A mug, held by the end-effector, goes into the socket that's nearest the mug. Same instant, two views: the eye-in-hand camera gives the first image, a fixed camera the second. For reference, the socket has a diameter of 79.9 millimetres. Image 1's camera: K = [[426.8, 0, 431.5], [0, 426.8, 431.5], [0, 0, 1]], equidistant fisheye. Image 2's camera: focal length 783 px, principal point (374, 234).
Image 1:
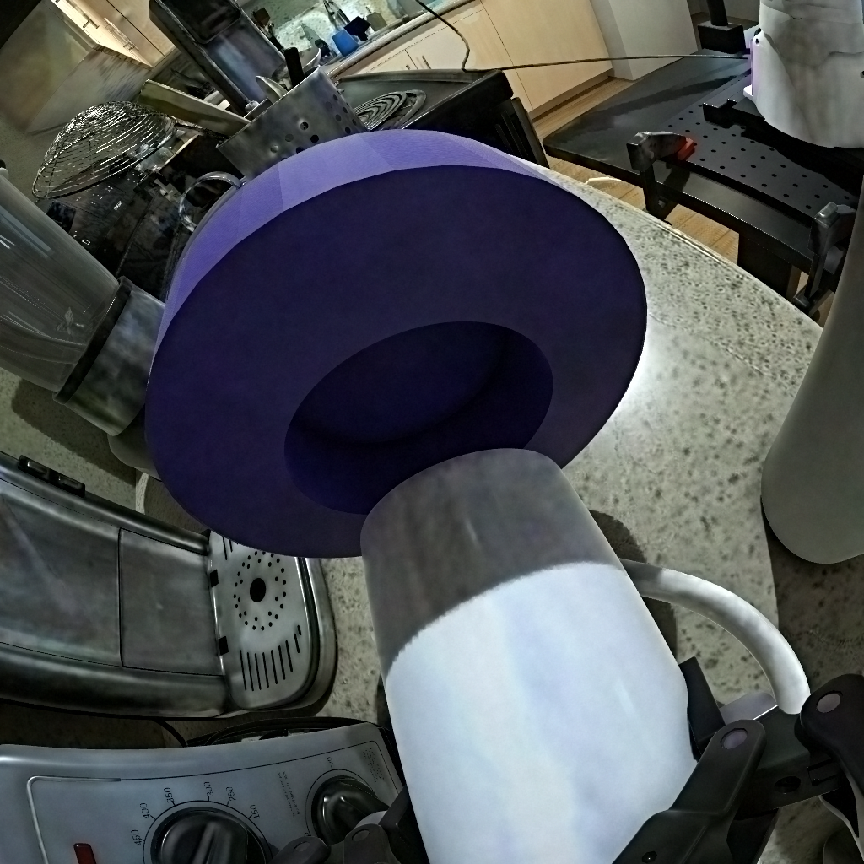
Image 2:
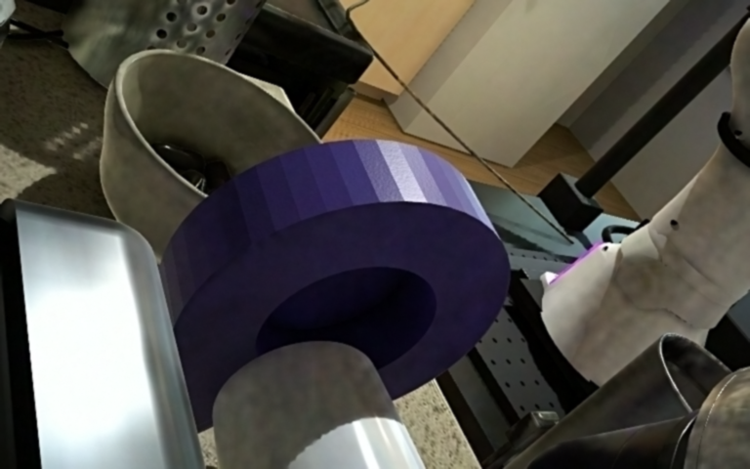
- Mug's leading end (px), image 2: (294, 391)
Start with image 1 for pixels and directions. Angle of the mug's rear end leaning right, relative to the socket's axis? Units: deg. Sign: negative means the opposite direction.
-2
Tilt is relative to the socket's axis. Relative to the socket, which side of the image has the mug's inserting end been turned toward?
Right
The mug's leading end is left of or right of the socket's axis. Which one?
Right
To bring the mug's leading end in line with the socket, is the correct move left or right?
Left
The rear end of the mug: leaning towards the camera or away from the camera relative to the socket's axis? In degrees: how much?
3° towards
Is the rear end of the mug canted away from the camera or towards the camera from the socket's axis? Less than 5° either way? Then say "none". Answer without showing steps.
none
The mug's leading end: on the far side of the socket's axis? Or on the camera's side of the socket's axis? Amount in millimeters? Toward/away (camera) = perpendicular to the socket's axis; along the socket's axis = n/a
35 mm to the far side
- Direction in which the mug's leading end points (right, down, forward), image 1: [-0.28, -0.74, 0.62]
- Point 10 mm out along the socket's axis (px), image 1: (439, 466)
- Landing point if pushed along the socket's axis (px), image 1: (452, 489)
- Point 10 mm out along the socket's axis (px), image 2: (355, 349)
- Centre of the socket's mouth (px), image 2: (348, 330)
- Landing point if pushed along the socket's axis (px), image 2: (289, 374)
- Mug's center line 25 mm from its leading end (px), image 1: (486, 576)
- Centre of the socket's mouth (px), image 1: (427, 438)
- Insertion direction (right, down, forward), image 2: [-0.30, -0.71, 0.63]
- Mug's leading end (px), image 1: (462, 511)
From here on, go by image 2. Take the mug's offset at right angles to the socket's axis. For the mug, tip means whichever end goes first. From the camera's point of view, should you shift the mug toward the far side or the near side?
The near side
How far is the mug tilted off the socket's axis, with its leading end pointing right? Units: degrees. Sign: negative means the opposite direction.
-1
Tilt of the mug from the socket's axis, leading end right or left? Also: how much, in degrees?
1° left
